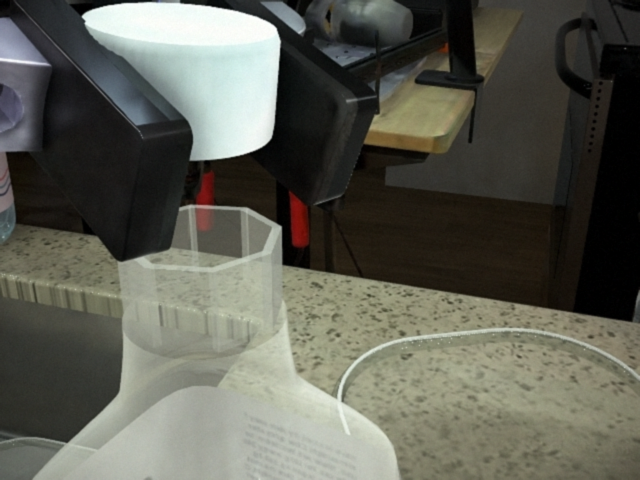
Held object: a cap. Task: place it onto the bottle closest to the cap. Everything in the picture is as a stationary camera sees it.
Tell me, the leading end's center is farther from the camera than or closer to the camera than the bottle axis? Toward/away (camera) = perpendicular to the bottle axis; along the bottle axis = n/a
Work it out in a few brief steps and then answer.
Leading end at (180, 126), bottle at (200, 235)
Gap along the axis ≈ 12.7 mm
Pushed straight on, it lands at (185, 198)
Its miss has a component of 37.3 px farther from the camera
Scale that way ≈ 2.43 px/mm
Offset = 37.3 / 2.43 = 15.3 mm
So: farther
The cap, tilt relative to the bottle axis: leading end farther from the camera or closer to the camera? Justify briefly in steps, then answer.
If it were straight, the cap would be seen about 74° from end-on
It's seen about 71° from end-on
Its tail end leans 74 - 71 = 3° closer to the camera, so its leading end points farther from the camera
So: farther
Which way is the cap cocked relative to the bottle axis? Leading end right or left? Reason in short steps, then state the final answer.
Leading end at (180, 126)
10 mm back along its center line: (181, 65)
If it were straight, that would be at (175, 64)
The difference has a component of 5.1 px right
At about 6.49 px/mm, that's 5.1 / 6.49 = 0.8 mm
Its tail end leans asin(0.8 / 10) = 5° that way, so its leading end points left
So: left
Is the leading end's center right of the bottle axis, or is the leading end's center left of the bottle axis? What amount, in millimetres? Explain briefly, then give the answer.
Leading end at (180, 126), bottle at (200, 235)
Gap along the axis ≈ 12.7 mm
Pushed straight on, it lands at (185, 198)
Its miss has a component of 12.6 px left
Scale that way ≈ 6.3 px/mm
Offset = 12.6 / 6.3 = 2.0 mm
So: 2.0 mm left
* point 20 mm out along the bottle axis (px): (192, 105)
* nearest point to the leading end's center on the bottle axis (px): (195, 155)
